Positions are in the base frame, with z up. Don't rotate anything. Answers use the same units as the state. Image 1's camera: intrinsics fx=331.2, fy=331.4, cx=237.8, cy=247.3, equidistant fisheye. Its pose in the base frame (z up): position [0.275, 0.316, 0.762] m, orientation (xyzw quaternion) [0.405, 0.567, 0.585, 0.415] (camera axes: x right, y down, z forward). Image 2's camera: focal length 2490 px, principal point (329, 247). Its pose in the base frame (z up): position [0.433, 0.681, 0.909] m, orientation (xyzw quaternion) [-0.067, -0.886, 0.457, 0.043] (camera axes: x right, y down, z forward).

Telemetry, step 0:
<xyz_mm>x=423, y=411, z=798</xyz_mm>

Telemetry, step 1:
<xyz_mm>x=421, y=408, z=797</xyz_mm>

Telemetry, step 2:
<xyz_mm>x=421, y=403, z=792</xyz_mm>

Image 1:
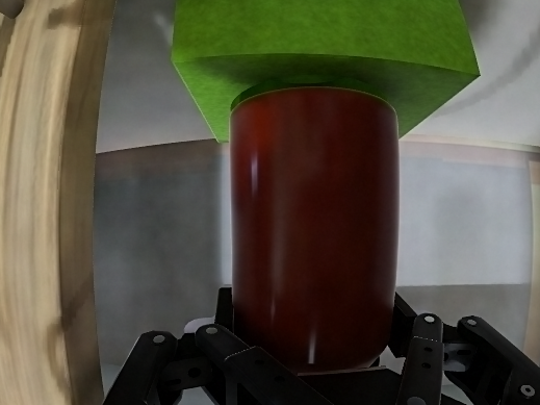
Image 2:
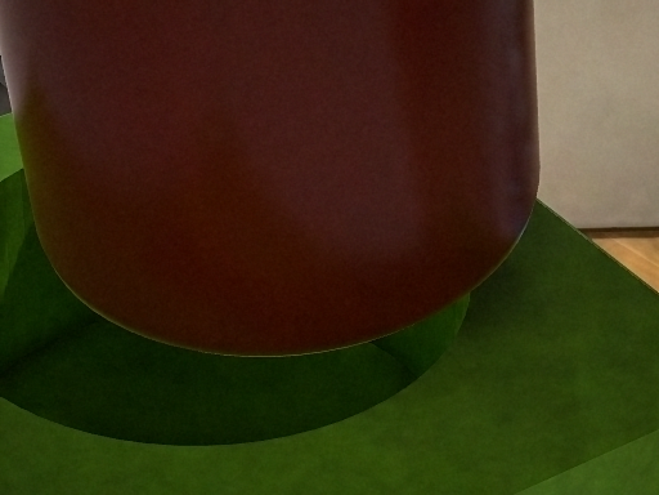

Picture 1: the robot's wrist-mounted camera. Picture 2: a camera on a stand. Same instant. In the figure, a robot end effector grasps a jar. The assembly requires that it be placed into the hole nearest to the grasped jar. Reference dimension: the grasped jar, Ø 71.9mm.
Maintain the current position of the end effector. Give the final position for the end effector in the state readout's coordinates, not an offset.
x=421, y=403, z=792
